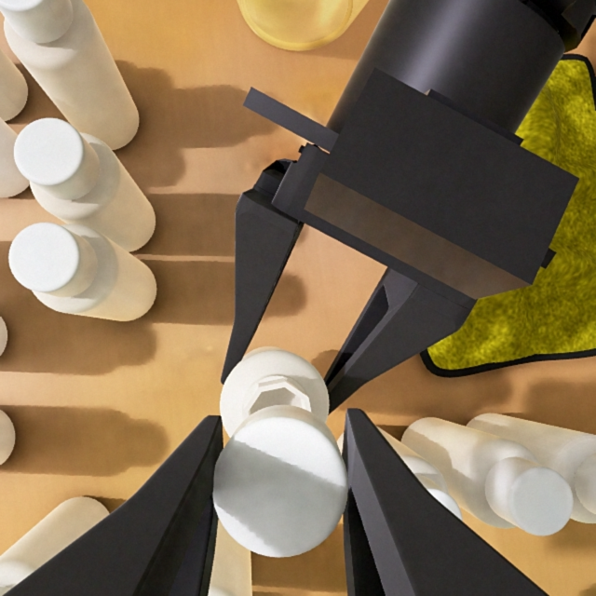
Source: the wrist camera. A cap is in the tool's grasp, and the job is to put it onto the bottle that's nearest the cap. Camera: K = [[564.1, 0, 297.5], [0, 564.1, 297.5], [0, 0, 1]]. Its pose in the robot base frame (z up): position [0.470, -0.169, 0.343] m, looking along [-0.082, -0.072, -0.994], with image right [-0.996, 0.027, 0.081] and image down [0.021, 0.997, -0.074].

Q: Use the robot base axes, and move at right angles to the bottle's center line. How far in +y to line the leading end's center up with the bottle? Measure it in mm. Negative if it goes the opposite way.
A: -5.2
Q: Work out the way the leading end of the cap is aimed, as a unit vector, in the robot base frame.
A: [-0.08, 0.02, -1.00]
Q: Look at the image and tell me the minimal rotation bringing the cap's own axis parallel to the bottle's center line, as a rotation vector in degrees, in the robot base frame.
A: [-1, -4, 0]
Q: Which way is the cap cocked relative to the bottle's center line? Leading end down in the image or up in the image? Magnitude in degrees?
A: down, 1°
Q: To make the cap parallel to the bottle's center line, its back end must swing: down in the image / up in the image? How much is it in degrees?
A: down, 1°
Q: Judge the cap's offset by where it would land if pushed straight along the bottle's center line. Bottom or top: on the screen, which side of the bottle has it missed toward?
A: bottom
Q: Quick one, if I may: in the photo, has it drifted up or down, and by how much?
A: Down, 5.2 mm
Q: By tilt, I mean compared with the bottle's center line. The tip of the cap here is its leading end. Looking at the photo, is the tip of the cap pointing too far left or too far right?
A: It's pointing too far right.
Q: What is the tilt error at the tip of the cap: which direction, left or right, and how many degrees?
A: Right, 4°
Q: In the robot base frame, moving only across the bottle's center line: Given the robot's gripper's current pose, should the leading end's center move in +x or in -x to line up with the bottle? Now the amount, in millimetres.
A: -x, 0.8 mm
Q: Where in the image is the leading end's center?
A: (283, 462)
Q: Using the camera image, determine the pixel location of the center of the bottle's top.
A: (278, 417)
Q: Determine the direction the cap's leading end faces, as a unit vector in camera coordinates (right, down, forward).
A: [0.00, 0.10, 1.00]
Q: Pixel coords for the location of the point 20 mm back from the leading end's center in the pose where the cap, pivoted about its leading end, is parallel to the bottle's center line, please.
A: (289, 486)
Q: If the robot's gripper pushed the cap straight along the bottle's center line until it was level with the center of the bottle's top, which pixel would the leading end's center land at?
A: (276, 436)
